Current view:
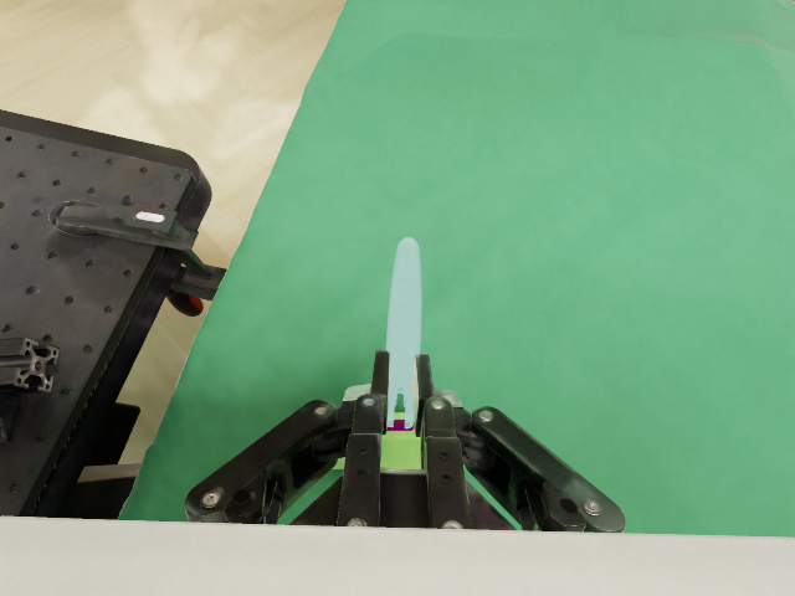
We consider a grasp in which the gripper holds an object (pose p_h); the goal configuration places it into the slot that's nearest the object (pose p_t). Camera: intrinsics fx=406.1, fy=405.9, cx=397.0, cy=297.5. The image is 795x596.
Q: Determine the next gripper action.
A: Tilt the object's tail end 9 degrees toward the viewer, pivoting on its leading end. Roll it 6 degrees anticlockwise, as seen from its tail end. Shift the object 6.2 mm away from the viewer. Then push it straight in.

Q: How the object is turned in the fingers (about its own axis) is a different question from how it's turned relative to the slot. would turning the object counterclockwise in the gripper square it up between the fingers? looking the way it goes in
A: yes

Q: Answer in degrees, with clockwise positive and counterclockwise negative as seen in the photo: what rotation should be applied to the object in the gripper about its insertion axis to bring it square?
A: -4°

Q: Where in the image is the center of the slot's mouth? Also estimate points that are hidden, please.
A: (398, 425)

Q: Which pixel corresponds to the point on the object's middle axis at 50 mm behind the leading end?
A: (402, 355)

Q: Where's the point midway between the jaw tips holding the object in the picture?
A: (401, 367)

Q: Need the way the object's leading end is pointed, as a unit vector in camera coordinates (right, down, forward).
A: [-0.03, 0.85, 0.52]

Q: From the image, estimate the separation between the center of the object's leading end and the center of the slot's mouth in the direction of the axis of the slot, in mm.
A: 11.1 mm

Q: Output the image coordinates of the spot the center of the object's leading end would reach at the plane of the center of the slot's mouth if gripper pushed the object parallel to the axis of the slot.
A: (398, 434)
